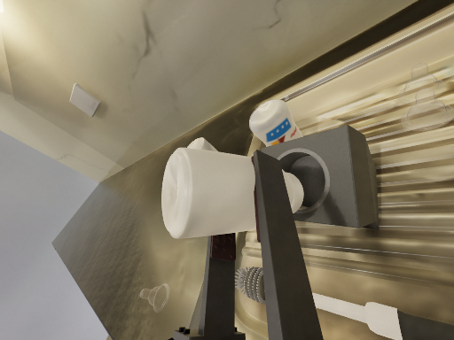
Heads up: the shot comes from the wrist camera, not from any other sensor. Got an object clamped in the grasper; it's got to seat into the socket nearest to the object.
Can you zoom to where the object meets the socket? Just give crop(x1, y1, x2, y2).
crop(120, 50, 380, 310)
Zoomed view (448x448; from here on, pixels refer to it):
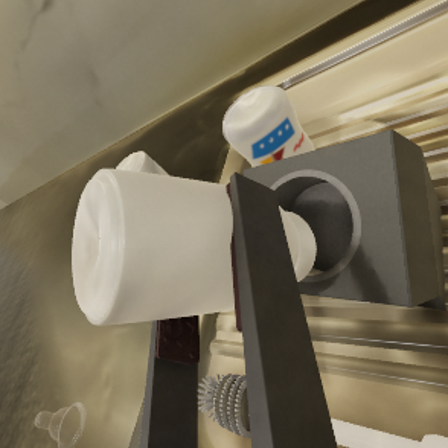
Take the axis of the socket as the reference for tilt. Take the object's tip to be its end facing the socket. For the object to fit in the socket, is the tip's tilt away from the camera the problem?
No
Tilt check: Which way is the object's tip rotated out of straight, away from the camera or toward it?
The tip is rotated 5° toward the camera.
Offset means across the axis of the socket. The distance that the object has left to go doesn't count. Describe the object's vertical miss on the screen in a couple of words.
Too far down
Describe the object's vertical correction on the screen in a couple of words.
Move it up
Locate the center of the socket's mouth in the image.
x=301, y=225
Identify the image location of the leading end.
x=285, y=247
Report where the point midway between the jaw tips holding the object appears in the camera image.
x=210, y=220
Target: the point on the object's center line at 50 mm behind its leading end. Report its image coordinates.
x=207, y=246
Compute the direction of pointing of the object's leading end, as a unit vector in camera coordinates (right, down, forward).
[0.84, 0.08, 0.54]
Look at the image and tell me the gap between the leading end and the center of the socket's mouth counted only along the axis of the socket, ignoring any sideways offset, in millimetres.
16.9 mm
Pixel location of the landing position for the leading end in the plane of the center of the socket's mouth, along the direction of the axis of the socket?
x=303, y=246
